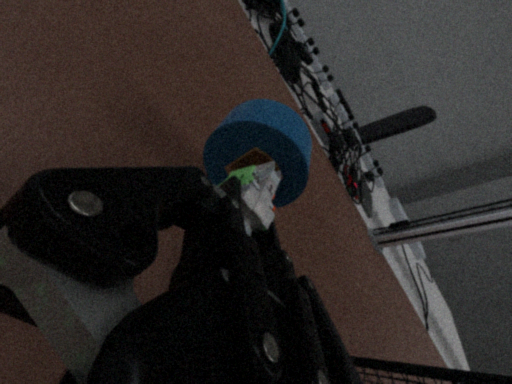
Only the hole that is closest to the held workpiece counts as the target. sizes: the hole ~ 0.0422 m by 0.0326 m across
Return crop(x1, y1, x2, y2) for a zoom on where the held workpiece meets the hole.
crop(210, 110, 340, 240)
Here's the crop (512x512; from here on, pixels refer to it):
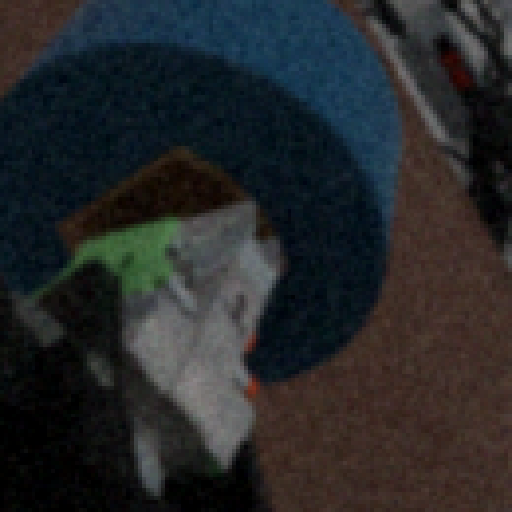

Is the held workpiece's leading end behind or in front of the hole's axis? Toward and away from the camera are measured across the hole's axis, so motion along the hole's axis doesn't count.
in front

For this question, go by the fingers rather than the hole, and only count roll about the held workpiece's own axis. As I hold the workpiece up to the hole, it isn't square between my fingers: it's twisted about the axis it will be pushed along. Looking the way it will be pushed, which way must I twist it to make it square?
Counterclockwise

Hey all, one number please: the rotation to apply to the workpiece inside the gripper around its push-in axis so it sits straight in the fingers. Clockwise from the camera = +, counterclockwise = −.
-7°

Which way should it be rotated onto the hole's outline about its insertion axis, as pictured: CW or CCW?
CCW

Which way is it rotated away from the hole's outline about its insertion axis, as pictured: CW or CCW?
CW

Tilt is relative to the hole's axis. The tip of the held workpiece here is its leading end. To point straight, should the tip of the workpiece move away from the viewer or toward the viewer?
away

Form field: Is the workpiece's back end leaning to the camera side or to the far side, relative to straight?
The back end leans 6° to the far side.

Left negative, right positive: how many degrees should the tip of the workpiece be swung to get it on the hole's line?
-5°

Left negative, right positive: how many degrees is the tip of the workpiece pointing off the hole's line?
5°

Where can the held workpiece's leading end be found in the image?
x=198, y=237

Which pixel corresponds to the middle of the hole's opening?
x=169, y=247

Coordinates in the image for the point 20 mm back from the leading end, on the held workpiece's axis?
x=161, y=306

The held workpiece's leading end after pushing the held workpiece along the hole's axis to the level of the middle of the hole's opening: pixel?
x=208, y=213

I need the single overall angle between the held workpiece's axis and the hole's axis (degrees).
8
